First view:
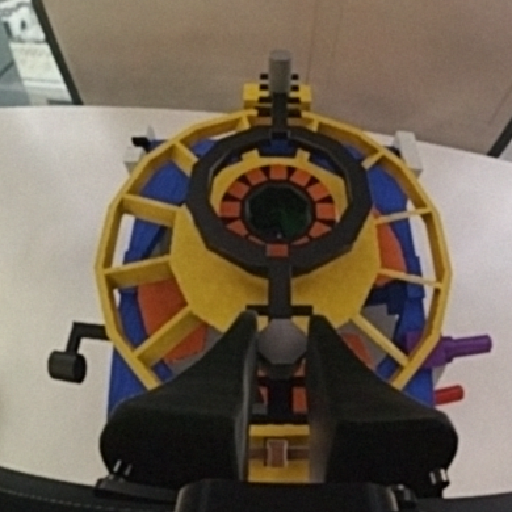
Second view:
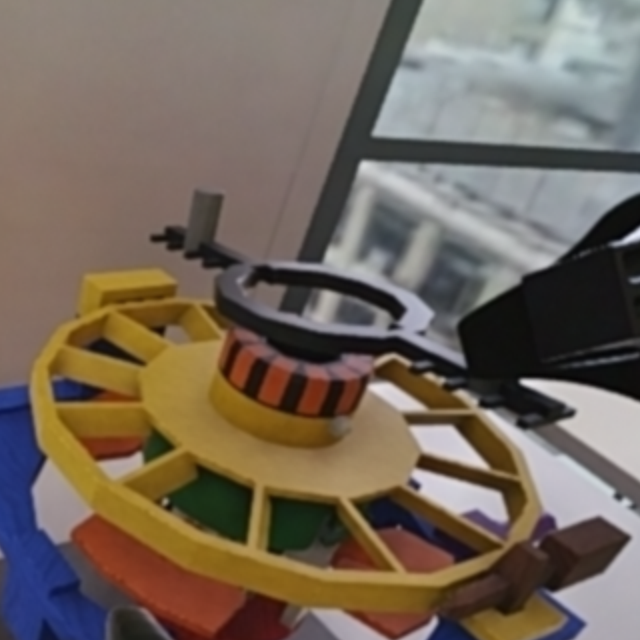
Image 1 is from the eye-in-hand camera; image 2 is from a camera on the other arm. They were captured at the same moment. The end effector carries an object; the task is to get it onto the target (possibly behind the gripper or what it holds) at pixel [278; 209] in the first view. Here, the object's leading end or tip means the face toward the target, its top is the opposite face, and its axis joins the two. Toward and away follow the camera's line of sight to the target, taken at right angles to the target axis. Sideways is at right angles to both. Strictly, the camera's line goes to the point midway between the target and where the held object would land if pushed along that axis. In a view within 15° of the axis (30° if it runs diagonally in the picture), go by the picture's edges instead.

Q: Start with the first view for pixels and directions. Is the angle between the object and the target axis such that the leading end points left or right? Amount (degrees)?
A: right, 1°
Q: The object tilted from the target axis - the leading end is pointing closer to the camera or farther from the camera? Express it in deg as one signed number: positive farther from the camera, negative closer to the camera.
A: -5
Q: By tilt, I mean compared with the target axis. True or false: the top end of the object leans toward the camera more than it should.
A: False
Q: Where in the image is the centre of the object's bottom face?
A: [279, 194]
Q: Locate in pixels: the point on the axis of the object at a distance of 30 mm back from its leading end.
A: [281, 148]
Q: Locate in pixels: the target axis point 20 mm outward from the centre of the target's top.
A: [280, 187]
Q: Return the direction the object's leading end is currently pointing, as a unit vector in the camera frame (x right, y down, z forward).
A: [-0.03, 0.57, 0.82]
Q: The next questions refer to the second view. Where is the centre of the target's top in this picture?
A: [302, 343]
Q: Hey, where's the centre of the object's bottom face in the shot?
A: [315, 312]
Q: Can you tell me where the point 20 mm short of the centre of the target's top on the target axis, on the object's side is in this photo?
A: [319, 301]
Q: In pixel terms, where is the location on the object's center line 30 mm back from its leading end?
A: [336, 242]
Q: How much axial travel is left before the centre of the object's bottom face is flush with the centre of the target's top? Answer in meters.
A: 0.0150 m
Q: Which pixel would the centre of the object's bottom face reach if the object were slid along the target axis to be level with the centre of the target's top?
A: [303, 344]
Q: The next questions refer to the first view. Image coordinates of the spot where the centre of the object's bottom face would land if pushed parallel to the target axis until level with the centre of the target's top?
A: [277, 210]
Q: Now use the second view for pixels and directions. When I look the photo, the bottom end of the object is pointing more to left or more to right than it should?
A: right
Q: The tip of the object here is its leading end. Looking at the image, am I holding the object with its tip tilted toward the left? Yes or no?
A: No
